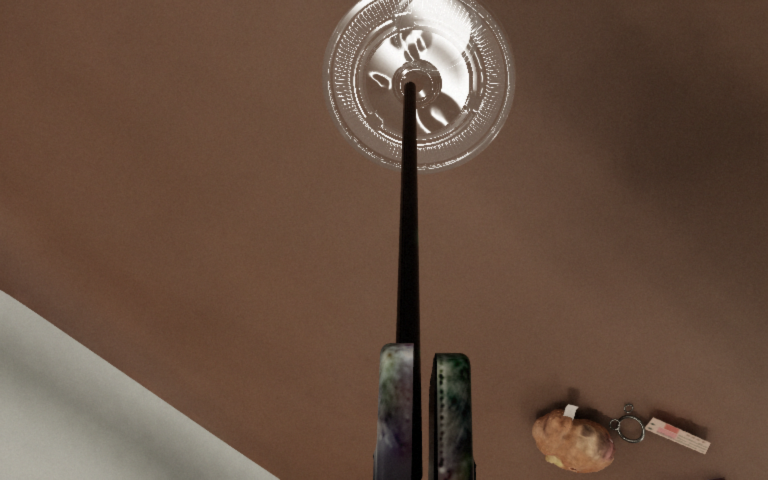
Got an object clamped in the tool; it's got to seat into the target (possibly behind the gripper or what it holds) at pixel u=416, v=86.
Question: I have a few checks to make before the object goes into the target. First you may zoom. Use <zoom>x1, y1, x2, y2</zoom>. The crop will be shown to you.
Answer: <zoom>270, 0, 590, 320</zoom>
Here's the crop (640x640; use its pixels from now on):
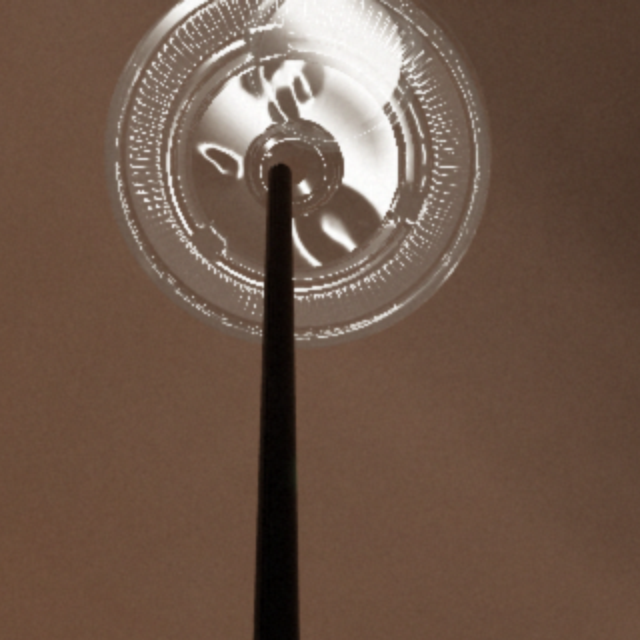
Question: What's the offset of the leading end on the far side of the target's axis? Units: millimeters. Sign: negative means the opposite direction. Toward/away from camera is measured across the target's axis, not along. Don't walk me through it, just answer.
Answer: -6.6
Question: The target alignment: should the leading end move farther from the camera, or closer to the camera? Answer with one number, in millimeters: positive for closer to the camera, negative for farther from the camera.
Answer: -6.6
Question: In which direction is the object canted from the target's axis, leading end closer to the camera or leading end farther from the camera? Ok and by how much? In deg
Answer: 2° closer
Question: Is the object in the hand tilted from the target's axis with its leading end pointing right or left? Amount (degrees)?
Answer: 7° left
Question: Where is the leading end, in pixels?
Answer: [279, 174]
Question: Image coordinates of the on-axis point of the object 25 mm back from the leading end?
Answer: [279, 215]
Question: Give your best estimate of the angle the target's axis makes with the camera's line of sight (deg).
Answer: 17
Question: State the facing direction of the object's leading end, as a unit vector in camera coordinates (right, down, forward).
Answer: [0.04, -0.57, 0.82]
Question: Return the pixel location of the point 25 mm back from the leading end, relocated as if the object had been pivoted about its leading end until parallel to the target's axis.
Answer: [267, 208]
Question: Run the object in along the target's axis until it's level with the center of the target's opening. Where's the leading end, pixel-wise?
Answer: [290, 145]
